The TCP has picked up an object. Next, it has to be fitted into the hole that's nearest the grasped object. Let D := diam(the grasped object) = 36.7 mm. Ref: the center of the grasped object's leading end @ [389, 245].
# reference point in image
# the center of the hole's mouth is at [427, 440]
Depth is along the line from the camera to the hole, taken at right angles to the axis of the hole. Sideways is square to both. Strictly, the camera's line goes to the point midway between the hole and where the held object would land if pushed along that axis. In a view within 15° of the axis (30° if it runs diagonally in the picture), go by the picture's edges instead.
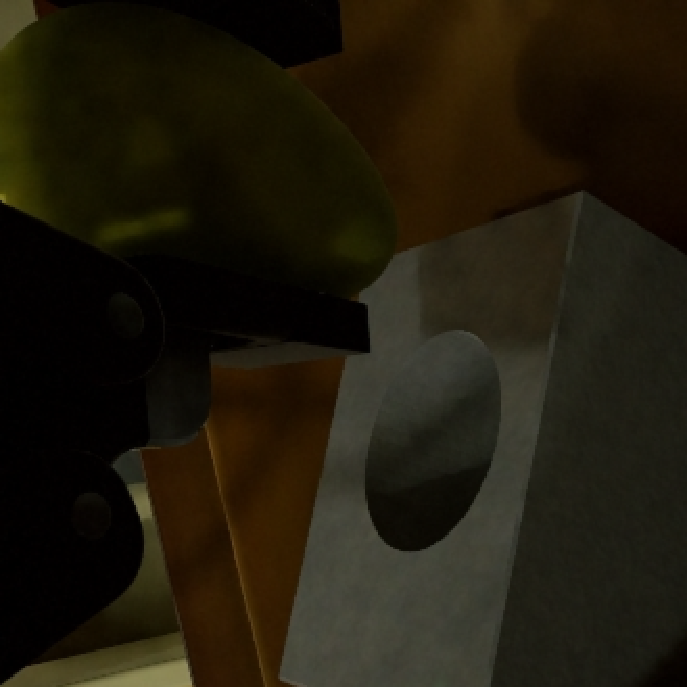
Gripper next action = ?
Swing the object's rear end 7° toward the top of the picture, pivoting on its leading end. Move the object 26 mm toward the bottom of the picture and 1 mm further from the camera. Then slide it straight in.
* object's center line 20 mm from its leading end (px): [263, 205]
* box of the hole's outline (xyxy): [365, 330, 501, 552]
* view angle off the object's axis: 61°
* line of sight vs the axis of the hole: 58°
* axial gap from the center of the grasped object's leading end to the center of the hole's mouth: 19 mm
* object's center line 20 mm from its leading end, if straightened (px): [266, 186]
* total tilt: 8°
